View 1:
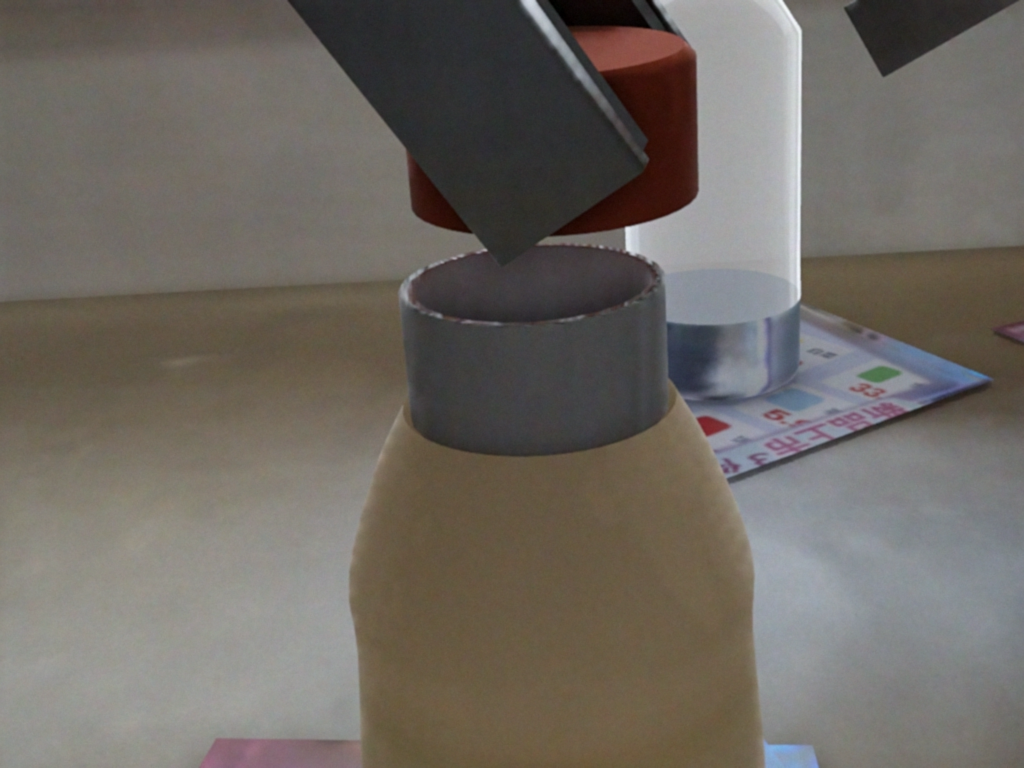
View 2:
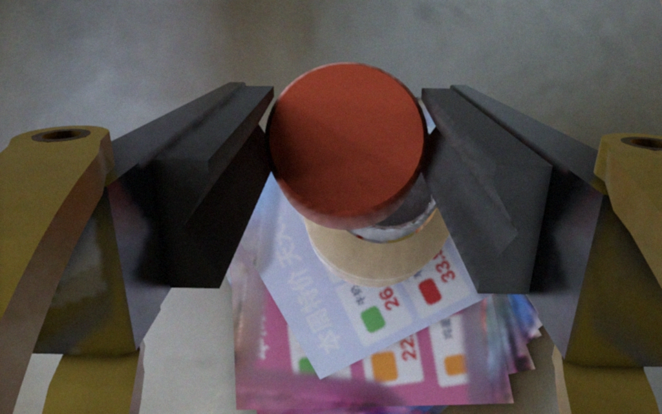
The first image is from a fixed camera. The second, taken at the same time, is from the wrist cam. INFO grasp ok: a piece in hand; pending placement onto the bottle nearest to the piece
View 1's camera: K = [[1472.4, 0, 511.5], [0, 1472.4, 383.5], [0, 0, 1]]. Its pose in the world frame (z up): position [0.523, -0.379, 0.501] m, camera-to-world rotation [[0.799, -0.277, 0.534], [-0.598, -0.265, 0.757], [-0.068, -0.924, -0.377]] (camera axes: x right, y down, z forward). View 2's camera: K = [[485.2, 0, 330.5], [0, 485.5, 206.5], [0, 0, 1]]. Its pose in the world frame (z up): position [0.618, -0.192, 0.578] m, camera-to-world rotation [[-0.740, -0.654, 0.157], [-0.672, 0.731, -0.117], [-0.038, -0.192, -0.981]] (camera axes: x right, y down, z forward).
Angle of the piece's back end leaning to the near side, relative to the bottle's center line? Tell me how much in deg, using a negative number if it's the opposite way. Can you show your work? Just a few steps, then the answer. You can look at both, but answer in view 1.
If it were straight, the piece would be seen about 75° from end-on
It's seen about 75° from end-on
Its back end leans 75 - 75 = 0°
=> 0
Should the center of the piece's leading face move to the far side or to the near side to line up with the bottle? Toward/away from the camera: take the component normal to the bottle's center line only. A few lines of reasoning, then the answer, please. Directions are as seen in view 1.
View 1: bottom at (554, 194), bottle at (531, 281)
View 2: bottom at (346, 159), bottle at (386, 173)
Let g be the gap along the axis, d the offset away from view 1's camera, and s the offset to the right in view 1
s ≈ 3.9 mm
In view 1 it looks 11.9 mm out along the axis: 0.95 g + 0.31 d = 11.9
In view 2 it looks -11.8 mm across the axis (right is positive): -0.89 d - 0.46 s = -11.8
Solving: g = 8.9 mm, d = 11.2 mm
=> Near side
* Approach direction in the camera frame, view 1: [0.07, 0.92, 0.38]
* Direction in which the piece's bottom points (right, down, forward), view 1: [0.06, 0.92, 0.38]
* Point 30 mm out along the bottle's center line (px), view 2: (395, 140)
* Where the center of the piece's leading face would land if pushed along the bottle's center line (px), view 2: (346, 168)
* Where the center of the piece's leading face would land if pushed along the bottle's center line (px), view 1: (557, 254)
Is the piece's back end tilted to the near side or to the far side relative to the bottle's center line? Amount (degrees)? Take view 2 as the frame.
0°
